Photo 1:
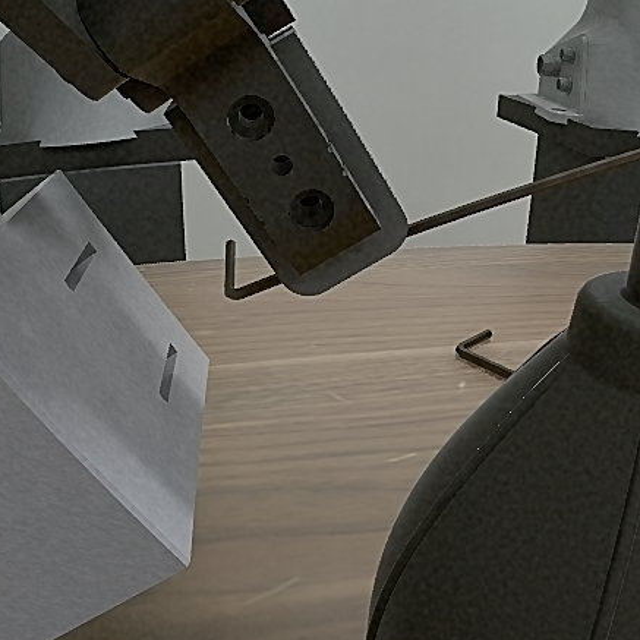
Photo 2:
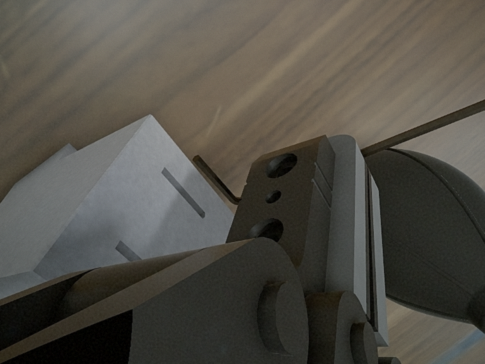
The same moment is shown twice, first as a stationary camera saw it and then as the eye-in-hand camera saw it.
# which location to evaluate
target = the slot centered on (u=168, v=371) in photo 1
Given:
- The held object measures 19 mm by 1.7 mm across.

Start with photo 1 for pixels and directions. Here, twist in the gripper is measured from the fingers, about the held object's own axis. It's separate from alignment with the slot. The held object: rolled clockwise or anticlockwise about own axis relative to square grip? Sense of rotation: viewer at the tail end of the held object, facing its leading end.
Anticlockwise

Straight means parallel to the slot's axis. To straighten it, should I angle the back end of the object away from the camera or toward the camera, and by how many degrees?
Toward the camera, 2.5 degrees

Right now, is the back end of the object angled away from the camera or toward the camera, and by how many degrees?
Away from the camera, 2.5 degrees

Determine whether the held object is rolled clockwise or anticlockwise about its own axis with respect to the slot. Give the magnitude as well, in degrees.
11.2 degrees anticlockwise

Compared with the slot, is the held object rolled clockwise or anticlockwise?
Anticlockwise

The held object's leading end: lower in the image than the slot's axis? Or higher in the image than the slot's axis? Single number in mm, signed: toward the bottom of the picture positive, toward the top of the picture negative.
-9.5

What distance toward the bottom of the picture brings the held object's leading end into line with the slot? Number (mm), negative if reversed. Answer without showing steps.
9.5
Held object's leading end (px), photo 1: (223, 272)
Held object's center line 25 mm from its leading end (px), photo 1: (355, 222)
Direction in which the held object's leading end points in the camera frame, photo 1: [-0.94, 0.34, 0.06]
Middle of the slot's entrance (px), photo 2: (184, 194)
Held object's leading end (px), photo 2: (213, 185)
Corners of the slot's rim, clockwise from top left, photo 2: (164, 166), (206, 213), (203, 219), (161, 172)
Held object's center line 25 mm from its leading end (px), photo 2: (313, 142)
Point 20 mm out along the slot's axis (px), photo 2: (242, 176)
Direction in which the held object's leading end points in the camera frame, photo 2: [-0.86, 0.36, 0.37]
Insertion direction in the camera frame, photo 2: [-0.82, 0.25, 0.52]
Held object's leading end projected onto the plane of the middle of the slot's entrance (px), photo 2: (160, 201)
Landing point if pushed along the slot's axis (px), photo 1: (145, 324)

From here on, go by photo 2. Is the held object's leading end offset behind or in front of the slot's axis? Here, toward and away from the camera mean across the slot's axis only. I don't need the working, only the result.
In front

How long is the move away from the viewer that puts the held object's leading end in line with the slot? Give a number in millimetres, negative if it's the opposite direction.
9.9
